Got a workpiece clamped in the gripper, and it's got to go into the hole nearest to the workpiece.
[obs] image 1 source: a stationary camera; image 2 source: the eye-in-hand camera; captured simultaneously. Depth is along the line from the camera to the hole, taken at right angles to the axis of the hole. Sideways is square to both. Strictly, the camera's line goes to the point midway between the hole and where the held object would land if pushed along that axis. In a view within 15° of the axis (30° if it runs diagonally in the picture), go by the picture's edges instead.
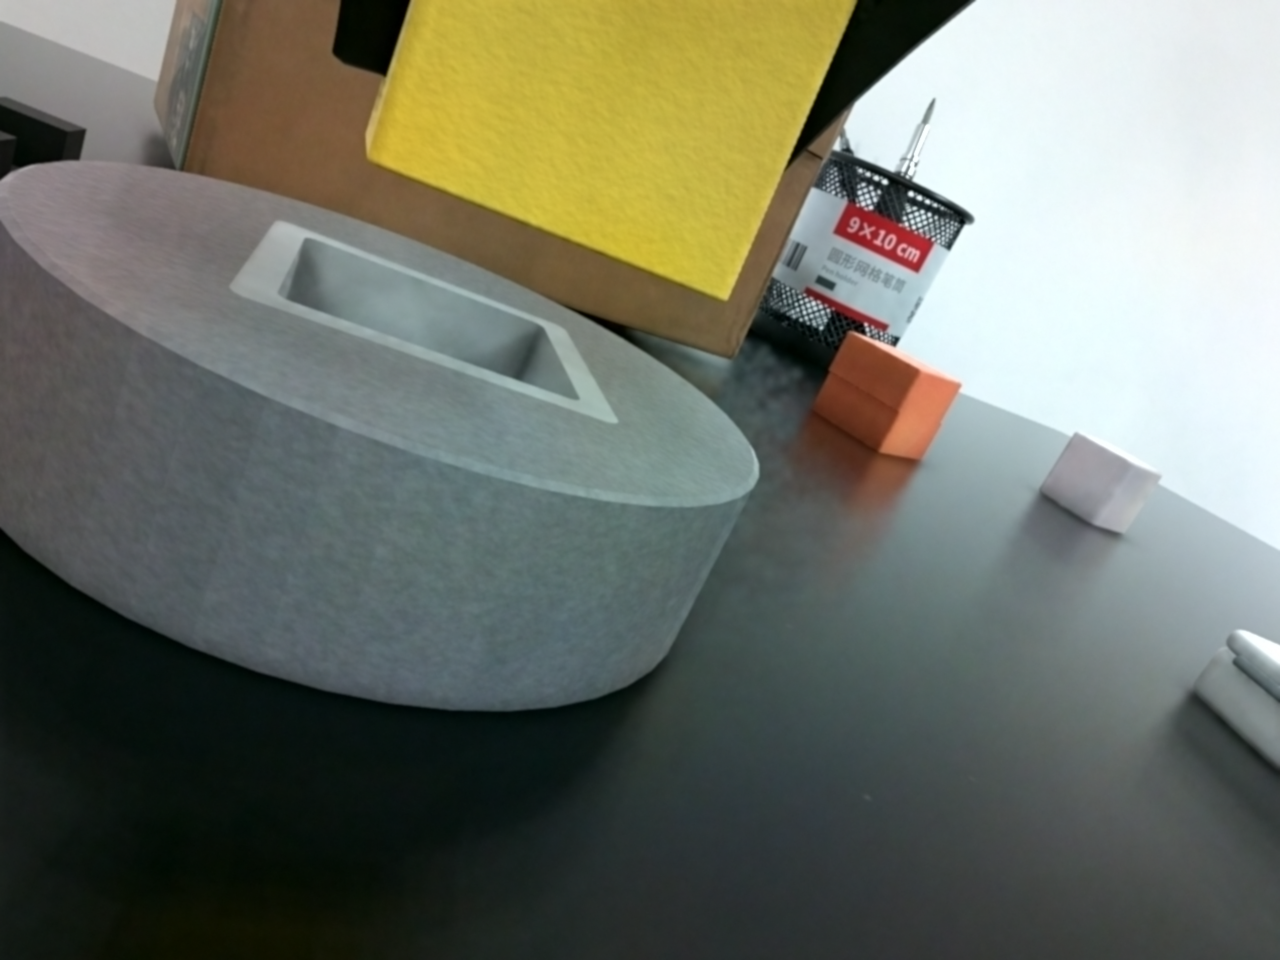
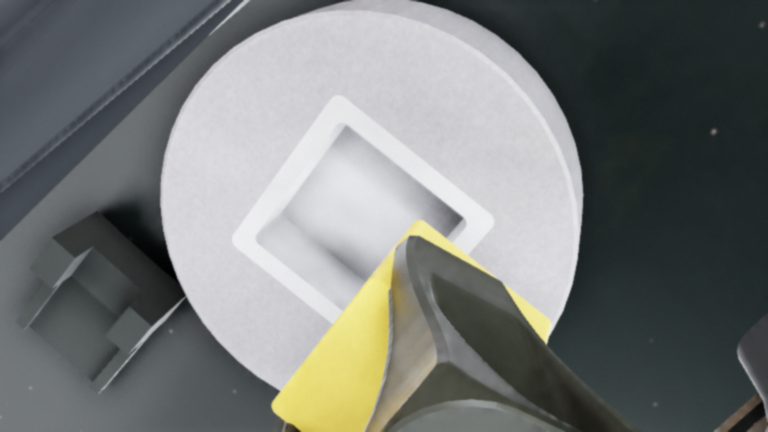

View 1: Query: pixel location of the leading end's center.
(532, 214)
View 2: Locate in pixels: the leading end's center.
(435, 329)
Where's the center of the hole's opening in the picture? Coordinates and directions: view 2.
(357, 231)
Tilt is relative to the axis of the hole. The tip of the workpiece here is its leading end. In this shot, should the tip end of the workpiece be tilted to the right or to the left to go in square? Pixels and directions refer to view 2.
It should be tilted to the left.
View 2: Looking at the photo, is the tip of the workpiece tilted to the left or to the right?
To the right.
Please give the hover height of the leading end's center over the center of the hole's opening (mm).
19.8
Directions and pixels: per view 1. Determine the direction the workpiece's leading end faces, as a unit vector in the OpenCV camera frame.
[-0.38, 0.88, 0.28]
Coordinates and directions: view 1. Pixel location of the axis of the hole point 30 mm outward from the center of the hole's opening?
(514, 94)
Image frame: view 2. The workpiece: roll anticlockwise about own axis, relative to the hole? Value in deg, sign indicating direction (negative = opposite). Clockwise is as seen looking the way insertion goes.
1
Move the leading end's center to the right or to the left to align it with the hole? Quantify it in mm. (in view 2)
25.3 mm left
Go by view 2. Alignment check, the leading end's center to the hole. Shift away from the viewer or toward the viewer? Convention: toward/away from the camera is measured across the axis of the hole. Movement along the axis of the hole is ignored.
toward
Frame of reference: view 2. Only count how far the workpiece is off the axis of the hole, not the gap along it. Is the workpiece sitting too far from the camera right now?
Yes
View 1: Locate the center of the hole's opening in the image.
(433, 313)
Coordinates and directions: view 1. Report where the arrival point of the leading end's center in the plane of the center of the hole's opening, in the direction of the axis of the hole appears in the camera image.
(467, 380)
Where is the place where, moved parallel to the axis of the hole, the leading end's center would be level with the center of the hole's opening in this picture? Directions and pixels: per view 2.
(451, 290)
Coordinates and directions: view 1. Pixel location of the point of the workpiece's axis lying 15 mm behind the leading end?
(583, 71)
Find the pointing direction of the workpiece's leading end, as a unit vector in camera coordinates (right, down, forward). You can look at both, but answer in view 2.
[0.28, -0.31, 0.91]
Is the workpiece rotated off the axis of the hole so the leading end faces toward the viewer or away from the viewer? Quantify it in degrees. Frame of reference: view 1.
2° toward
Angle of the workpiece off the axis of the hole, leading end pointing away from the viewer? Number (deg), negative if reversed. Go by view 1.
-2
